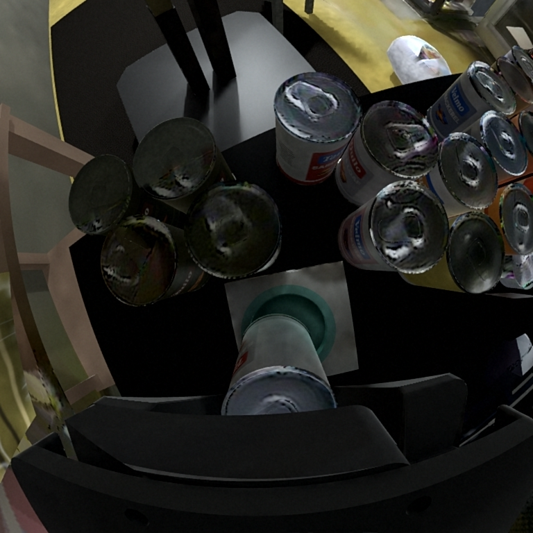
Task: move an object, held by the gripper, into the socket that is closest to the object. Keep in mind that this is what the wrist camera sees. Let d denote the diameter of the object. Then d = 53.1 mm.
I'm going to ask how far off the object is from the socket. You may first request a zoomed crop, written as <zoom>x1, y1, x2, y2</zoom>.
<zoom>170, 240, 380, 450</zoom>
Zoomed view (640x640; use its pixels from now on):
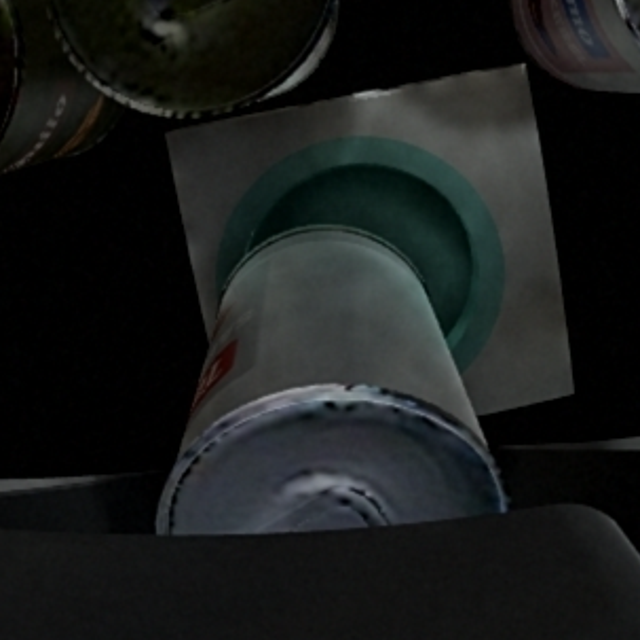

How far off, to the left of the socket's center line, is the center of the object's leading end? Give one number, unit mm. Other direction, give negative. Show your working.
Leading end at [324, 329], socket at [360, 281]
Gap along the axis ≈ 5.3 mm
Pushed straight in, it lands at [325, 322]
Its miss has a component of 37.0 px left
Scale that way ≈ 4.03 px/mm
Offset = 37.0 / 4.03 = 9.2 mm
Answer: 9.2

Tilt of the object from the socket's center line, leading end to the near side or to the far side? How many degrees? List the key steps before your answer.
Leading end at [324, 329]
50 mm back along its center line: [330, 428]
If it were straight, that would be at [321, 408]
The difference has a component of 20.2 px to the far side
At about 4.81 px/mm, that's 20.2 / 4.81 = 4.2 mm
Its tail end leans asin(4.2 / 50) = 5° that way, so its leading end points to the near side
Answer: near side, 5°

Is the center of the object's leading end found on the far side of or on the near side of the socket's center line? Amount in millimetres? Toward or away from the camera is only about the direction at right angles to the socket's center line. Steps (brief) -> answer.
Leading end at [324, 329], socket at [360, 281]
Gap along the axis ≈ 5.3 mm
Pushed straight in, it lands at [325, 322]
Its miss has a component of 39.8 px to the far side
Scale that way ≈ 3.85 px/mm
Offset = 39.8 / 3.85 = 10.3 mm
Answer: far side, 10.3 mm

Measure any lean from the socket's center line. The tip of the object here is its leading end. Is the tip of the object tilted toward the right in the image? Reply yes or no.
no

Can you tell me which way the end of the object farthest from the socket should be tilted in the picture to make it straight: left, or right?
Left
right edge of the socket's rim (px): [479, 275]
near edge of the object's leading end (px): [321, 224]
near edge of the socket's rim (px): [357, 163]
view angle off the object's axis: 22°
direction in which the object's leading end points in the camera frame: [0.02, -0.09, 1.00]
